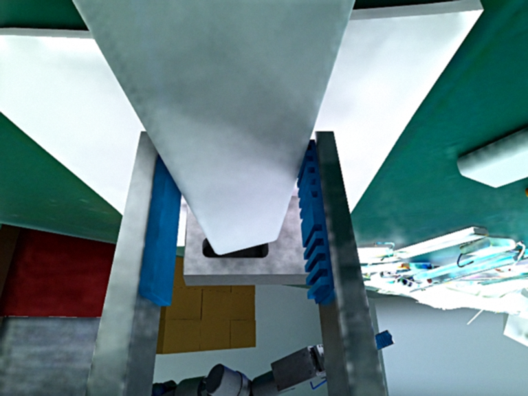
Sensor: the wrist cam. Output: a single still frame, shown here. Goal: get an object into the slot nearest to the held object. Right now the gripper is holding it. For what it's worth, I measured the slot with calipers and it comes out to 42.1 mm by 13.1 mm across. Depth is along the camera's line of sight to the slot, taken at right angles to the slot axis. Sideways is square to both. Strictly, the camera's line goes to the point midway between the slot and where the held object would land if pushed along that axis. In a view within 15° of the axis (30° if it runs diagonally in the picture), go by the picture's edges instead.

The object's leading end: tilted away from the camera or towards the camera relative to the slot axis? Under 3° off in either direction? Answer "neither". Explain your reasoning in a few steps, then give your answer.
Leading end at (245, 238)
50 mm back along its center line: (243, 213)
If it were straight, that would be at (258, 210)
The difference has a component of 8.8 px towards the camera
At about 1.97 px/mm, that's 8.8 / 1.97 = 4.5 mm
Its rear end leans asin(4.5 / 50) = 5° that way, so its leading end points away from the camera
=> away
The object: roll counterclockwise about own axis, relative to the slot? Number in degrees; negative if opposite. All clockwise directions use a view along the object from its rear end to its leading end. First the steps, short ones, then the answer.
Across its leading end, its midline runs from (212, 246) to (277, 230)
Matched to the slot, that would run from (212, 239) to (278, 237)
So it's rolled about 13° counterclockwise
=> 13
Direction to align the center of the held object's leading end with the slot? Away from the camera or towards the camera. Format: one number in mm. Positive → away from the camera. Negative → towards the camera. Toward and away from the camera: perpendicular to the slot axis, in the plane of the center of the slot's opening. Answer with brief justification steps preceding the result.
Leading end at (245, 238), slot at (235, 247)
Gap along the axis ≈ 8.8 mm
Pushed straight in, it lands at (243, 242)
Its miss has a component of 8.0 px away from the camera
Scale that way ≈ 1.53 px/mm
Offset = 8.0 / 1.53 = 5.2 mm
=> -5.2
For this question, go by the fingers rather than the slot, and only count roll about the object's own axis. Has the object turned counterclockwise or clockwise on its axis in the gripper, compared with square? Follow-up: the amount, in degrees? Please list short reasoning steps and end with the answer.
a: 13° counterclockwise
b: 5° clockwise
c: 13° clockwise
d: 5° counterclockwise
Across its leading end, its midline runs from (212, 246) to (277, 230)
Square in the fingers, that would run from (212, 239) to (278, 237)
So it's rolled about 13° counterclockwise
=> a
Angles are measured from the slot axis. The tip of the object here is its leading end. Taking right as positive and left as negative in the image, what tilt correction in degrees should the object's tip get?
-7°
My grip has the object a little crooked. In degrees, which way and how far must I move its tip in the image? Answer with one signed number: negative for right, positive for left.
7°
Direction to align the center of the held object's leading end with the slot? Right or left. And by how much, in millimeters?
left, 3.3 mm
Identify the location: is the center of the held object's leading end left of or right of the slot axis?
right
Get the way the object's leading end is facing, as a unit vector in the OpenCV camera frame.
[-0.04, 0.35, 0.93]
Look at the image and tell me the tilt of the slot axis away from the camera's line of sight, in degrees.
15°
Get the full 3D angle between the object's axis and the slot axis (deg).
9°
